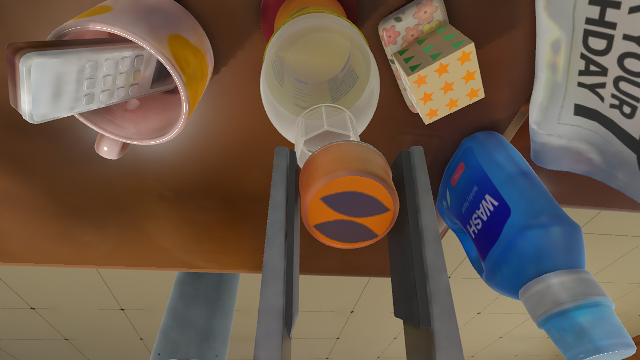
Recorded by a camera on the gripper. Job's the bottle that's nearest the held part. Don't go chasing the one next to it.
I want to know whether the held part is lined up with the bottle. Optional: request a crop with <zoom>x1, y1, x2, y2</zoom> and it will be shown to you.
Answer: <zoom>270, 80, 430, 240</zoom>
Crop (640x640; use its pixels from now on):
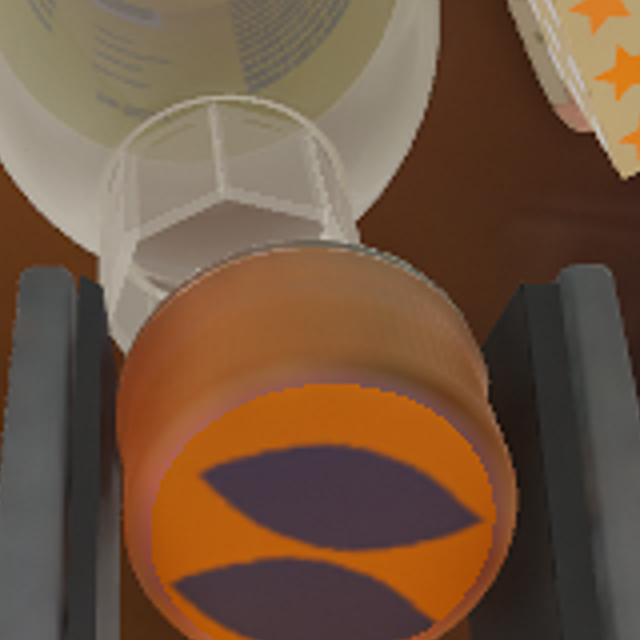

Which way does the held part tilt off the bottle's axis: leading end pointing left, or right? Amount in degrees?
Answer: right, 1 deg

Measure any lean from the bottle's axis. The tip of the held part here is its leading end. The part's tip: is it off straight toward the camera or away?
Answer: Away, by 13°.

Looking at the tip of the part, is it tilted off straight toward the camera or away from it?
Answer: Away

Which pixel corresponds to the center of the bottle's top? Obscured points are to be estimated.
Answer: x=235, y=303

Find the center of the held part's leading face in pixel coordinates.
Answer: x=299, y=407

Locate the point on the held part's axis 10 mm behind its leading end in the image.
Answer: x=310, y=465

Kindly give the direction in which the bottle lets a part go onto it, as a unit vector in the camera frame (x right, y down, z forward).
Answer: [-0.06, -0.68, 0.73]

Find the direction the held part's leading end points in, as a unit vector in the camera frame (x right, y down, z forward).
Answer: [-0.01, -0.50, 0.87]

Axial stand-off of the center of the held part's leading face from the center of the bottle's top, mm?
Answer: 16.6 mm

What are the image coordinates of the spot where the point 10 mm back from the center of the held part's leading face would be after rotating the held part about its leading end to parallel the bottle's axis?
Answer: x=313, y=485

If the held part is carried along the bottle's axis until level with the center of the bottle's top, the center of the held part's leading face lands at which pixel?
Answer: x=280, y=297

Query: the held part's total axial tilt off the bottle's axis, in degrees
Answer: 13 deg
